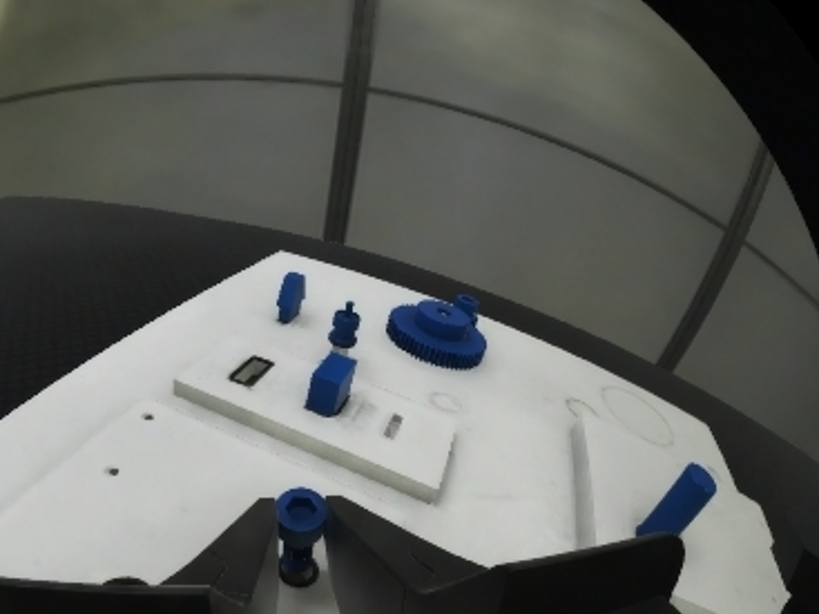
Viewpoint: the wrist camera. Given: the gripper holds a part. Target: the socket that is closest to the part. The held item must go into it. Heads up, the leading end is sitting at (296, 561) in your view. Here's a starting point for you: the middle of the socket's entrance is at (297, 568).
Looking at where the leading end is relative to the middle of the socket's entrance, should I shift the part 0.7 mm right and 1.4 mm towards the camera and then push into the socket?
Not yet. Swing the part's top 4.9 deg right and 8.5 deg away from the camera, pivoting on its leading end. Then make that move, and guide it straight in.
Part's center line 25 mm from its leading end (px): (300, 515)
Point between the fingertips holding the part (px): (294, 517)
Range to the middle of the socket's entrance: 13.2 cm
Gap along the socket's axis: 1.4 mm
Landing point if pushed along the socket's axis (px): (296, 564)
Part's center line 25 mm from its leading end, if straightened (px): (312, 505)
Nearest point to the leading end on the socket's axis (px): (298, 566)
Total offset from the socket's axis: 1.6 mm
